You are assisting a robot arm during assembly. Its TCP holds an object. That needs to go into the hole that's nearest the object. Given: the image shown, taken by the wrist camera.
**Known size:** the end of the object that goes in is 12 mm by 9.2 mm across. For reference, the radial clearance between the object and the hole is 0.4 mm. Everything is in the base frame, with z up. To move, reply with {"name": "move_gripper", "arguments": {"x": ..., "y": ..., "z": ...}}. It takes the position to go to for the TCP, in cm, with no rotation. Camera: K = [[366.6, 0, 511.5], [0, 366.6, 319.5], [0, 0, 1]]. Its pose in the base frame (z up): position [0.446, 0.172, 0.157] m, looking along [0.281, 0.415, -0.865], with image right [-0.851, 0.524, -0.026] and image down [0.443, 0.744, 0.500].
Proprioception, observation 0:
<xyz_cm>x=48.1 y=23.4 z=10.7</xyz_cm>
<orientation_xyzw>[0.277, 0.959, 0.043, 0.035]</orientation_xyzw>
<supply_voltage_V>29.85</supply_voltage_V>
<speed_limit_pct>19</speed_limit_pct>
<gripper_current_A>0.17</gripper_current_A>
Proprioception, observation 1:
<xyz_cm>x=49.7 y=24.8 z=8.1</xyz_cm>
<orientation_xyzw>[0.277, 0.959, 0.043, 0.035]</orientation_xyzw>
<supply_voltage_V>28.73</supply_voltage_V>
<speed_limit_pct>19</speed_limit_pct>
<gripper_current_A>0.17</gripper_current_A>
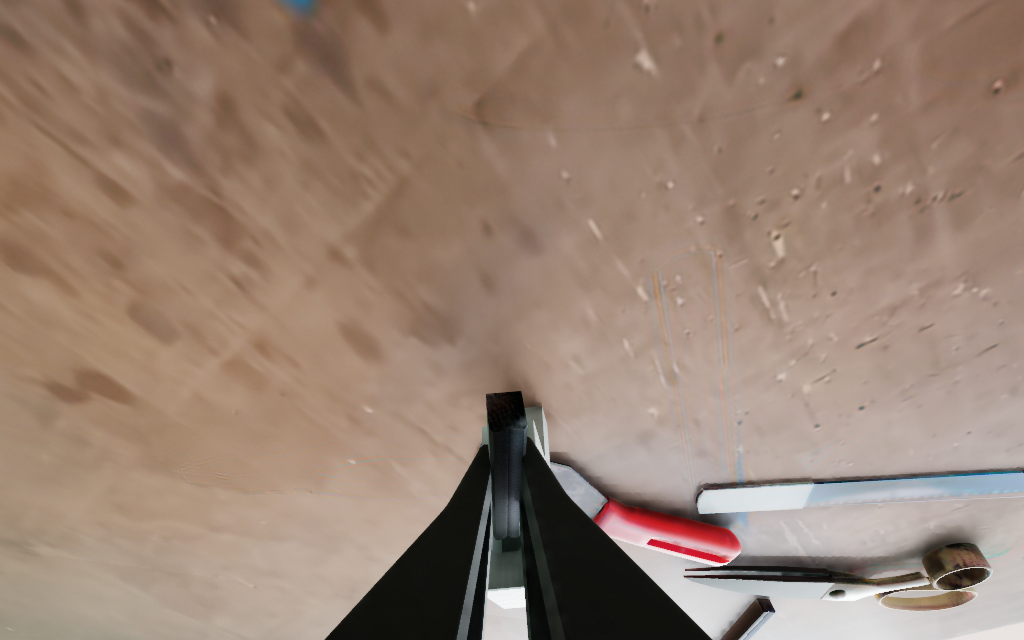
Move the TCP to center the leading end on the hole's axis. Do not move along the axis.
{"name": "move_gripper", "arguments": {"x": 49.8, "y": 24.8, "z": 8.3}}
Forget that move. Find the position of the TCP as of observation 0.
x=48.1 y=23.4 z=10.7
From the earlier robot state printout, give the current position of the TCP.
x=49.7 y=24.8 z=8.1
